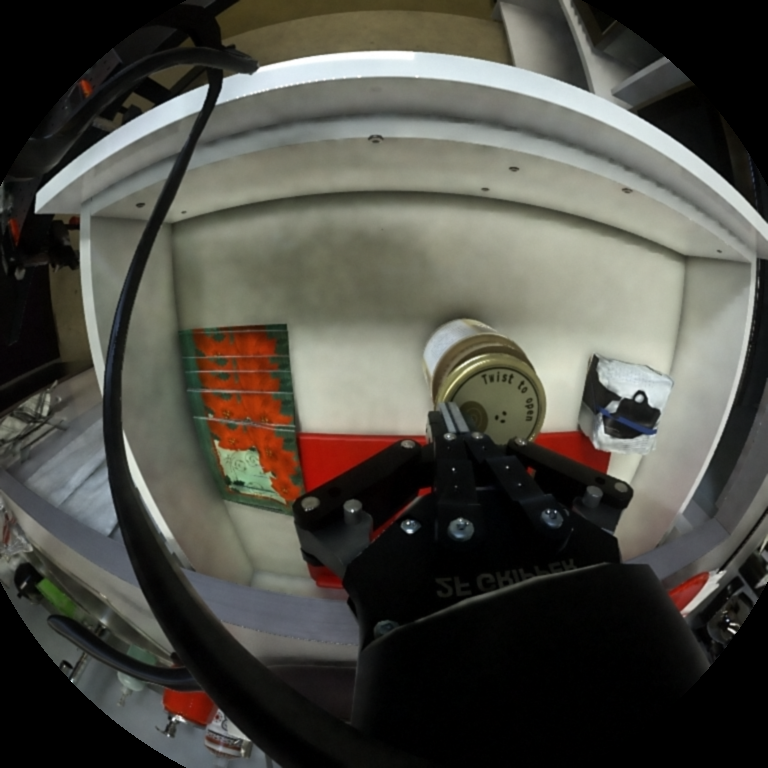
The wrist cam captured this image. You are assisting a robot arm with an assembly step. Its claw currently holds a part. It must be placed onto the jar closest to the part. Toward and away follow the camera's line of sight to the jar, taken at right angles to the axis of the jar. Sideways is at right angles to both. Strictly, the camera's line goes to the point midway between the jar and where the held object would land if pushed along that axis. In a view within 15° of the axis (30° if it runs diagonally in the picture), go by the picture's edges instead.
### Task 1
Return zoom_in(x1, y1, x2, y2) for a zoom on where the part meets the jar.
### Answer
zoom_in(340, 340, 520, 520)
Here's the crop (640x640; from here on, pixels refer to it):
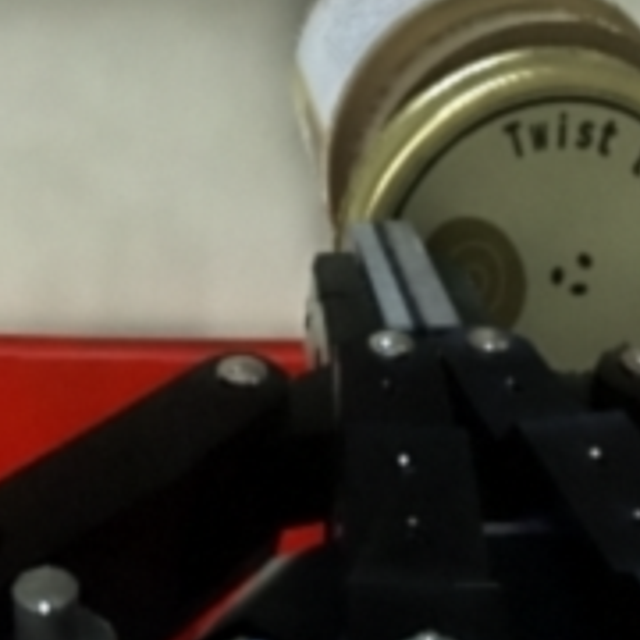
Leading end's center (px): [536, 253]
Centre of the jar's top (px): [541, 202]
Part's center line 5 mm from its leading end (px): [545, 264]
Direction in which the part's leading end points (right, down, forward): [0.01, -0.27, 0.96]
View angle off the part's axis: 29°
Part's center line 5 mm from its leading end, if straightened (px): [544, 266]
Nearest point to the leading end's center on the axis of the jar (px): [551, 216]
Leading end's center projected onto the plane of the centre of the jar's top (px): [526, 238]
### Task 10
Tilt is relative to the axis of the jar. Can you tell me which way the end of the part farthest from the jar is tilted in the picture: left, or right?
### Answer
Right
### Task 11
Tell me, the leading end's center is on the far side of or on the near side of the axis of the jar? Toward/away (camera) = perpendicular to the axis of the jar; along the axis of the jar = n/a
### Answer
Far side
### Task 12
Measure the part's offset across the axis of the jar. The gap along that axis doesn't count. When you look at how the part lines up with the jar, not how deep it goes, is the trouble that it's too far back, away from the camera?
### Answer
Yes
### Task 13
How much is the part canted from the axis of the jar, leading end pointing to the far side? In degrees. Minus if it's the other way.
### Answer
4
